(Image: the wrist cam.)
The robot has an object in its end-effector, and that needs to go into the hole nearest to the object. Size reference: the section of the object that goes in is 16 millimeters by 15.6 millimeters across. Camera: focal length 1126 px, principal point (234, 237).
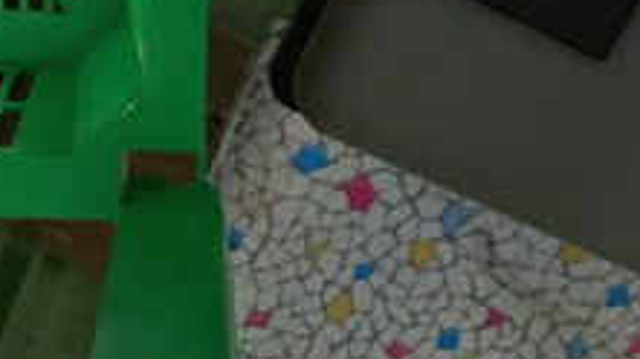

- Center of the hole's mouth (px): (159, 189)
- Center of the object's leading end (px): (179, 221)
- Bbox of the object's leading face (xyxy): [134, 179, 223, 262]
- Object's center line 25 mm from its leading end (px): (177, 269)
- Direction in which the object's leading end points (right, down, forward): [-0.03, -0.36, 0.93]
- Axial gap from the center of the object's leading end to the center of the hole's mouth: 4.8 mm
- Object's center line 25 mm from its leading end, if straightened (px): (177, 270)
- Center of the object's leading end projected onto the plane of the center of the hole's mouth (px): (179, 213)

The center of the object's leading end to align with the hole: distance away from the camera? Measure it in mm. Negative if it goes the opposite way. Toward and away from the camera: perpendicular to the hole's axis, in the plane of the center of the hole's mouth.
-5.0

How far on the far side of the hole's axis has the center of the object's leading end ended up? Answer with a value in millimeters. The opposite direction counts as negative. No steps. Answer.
5.0

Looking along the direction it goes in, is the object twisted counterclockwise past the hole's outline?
Yes.

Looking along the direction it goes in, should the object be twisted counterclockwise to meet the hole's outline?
No.

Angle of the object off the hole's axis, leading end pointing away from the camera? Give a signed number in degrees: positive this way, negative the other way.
0
